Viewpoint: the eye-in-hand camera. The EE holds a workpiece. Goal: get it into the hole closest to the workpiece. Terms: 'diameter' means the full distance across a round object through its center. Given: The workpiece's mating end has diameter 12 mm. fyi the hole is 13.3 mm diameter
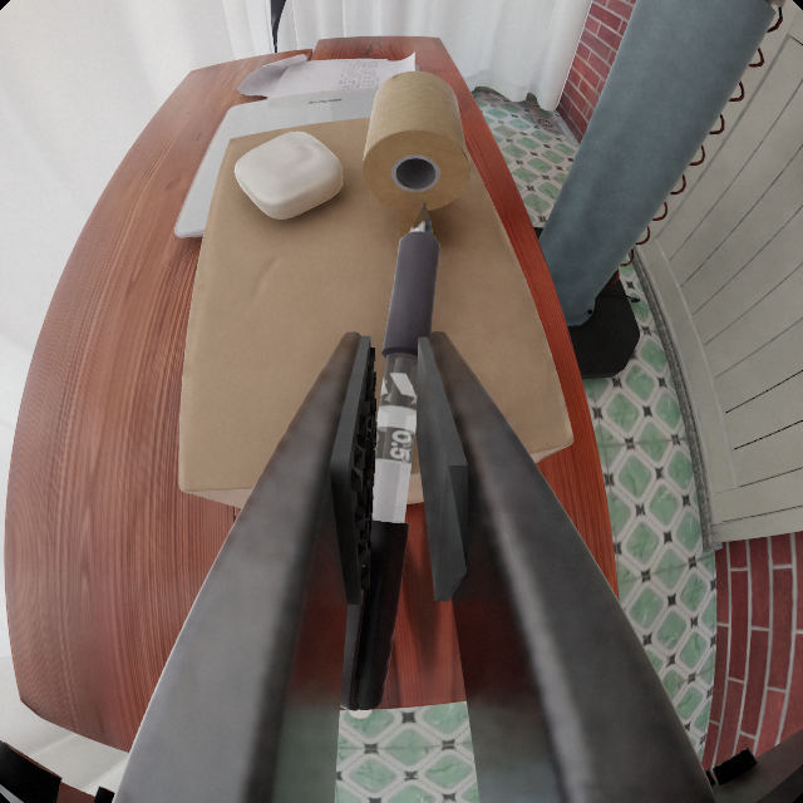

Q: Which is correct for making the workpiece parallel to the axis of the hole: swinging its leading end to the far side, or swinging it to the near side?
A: Far side
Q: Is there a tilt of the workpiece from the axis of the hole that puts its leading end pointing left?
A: No
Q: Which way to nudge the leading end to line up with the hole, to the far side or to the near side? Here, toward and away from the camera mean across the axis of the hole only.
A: Near side
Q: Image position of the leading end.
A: [425, 203]
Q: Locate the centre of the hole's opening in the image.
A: [415, 174]
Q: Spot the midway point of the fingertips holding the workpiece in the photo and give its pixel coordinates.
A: [395, 386]
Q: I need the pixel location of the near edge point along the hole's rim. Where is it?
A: [415, 158]
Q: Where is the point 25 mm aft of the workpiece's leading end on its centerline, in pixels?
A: [416, 266]
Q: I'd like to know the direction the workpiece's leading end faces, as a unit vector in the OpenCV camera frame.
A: [0.12, -0.96, 0.24]
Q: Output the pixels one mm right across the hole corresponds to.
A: 3.0
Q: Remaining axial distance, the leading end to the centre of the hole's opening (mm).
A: 13.9 mm
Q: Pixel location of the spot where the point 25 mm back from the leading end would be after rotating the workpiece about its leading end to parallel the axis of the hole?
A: [426, 261]
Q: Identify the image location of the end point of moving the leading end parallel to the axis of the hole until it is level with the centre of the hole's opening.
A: [424, 178]
